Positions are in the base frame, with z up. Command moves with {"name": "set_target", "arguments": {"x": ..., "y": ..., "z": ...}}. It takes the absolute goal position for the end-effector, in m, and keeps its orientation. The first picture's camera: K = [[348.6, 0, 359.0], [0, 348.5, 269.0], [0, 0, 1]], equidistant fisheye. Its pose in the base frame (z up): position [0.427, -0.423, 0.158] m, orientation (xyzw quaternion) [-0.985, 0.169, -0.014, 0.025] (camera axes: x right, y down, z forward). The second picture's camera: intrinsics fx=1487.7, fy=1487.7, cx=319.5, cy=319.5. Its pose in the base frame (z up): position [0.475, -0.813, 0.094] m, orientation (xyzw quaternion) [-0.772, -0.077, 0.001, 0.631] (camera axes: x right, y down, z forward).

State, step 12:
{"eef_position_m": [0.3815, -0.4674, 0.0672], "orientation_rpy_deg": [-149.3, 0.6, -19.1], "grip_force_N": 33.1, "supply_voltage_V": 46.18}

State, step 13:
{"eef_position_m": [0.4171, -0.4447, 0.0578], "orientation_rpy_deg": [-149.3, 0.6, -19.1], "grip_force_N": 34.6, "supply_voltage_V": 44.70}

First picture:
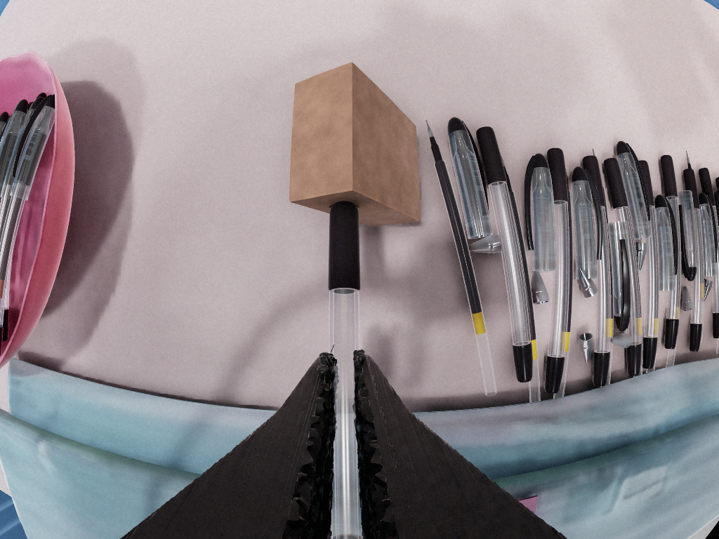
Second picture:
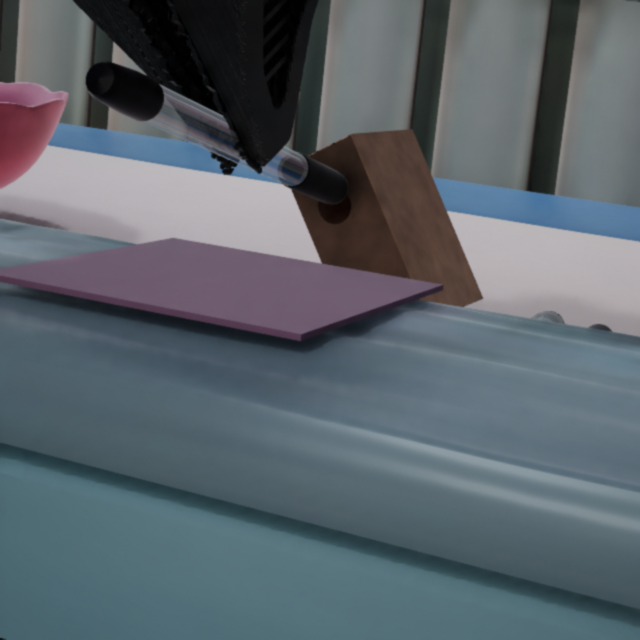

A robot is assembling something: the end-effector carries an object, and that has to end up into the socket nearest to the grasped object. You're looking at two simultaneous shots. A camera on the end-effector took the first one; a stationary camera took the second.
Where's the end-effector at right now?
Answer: [0.4171, -0.4447, 0.0578]
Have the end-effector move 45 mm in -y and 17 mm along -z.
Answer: {"name": "set_target", "arguments": {"x": 0.4171, "y": -0.4897, "z": 0.0408}}
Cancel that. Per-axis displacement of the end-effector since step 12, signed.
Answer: [0.0356, 0.0227, -0.0094]
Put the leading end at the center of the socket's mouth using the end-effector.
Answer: {"name": "set_target", "arguments": {"x": 0.4173, "y": -0.4436, "z": 0.0529}}
